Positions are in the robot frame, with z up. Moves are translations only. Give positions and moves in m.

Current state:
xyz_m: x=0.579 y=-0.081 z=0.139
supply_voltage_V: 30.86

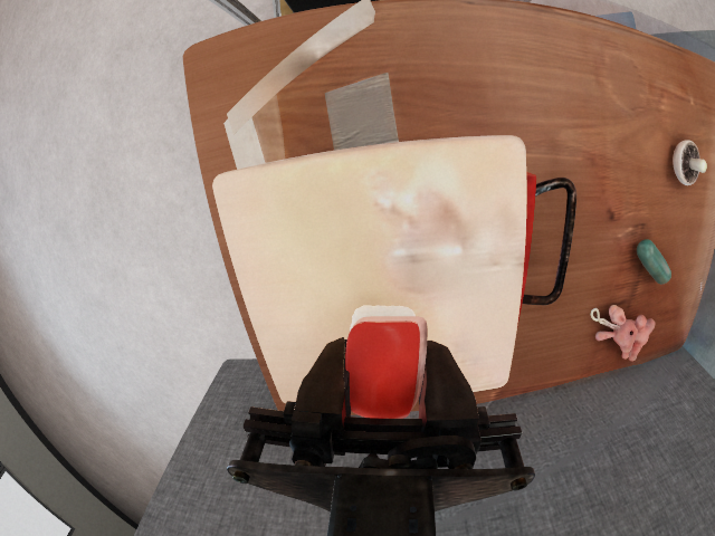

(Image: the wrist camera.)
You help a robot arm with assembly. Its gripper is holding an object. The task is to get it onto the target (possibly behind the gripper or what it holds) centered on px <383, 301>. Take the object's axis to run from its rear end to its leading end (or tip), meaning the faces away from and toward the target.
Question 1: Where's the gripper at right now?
x=0.579 y=-0.081 z=0.139
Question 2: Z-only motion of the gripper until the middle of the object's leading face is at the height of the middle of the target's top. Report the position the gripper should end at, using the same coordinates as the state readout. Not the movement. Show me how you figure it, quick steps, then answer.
Now at x=0.579 y=-0.081 z=0.139
Move by x=0.000 y=0.000 z=-0.027
x: 0.579 + 0.000 = 0.579
y: -0.081 + 0.000 = -0.081
z: 0.139 - 0.027 = 0.112
Final answer: x=0.579 y=-0.081 z=0.112
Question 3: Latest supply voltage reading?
30.86 V
